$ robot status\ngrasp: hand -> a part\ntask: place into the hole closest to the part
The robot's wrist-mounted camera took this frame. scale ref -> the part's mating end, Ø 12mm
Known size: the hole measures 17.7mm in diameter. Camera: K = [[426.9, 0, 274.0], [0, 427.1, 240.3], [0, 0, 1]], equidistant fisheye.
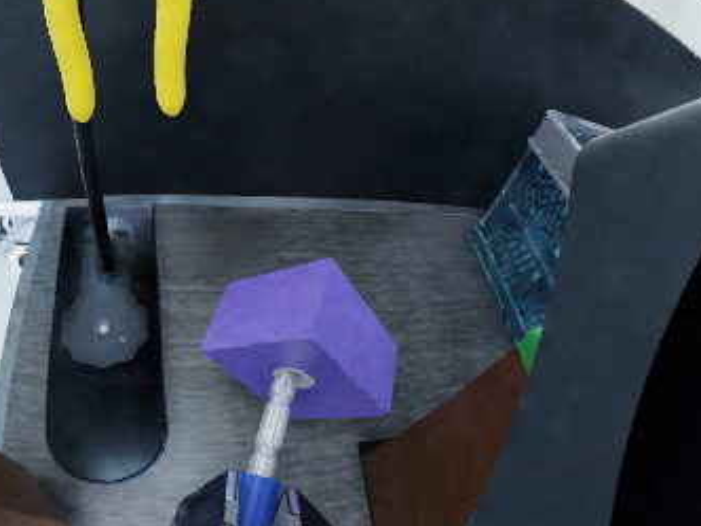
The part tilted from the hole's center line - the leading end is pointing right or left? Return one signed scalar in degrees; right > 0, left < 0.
-1
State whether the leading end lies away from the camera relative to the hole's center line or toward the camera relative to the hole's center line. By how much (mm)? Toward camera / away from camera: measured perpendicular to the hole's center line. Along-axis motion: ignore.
Unclear from this view: probably between 11 mm toward and 1 mm away. A closer look or another angle would help.
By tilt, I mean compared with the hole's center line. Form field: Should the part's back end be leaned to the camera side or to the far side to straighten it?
The back end should be leaned 5° to the camera side.
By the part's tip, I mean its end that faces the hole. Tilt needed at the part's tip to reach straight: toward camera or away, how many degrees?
Away, 5°
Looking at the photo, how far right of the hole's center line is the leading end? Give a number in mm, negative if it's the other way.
-4
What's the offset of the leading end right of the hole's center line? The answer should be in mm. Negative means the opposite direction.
-4
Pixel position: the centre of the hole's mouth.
[293, 378]
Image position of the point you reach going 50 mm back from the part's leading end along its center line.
[261, 469]
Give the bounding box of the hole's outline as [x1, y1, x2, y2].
[276, 370, 310, 386]
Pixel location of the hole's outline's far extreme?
[291, 385]
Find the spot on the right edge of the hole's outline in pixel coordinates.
[310, 383]
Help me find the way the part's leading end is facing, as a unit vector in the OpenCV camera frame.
[0.24, -0.76, 0.60]
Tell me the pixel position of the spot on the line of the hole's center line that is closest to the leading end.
[293, 380]
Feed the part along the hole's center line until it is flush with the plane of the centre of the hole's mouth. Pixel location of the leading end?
[287, 372]
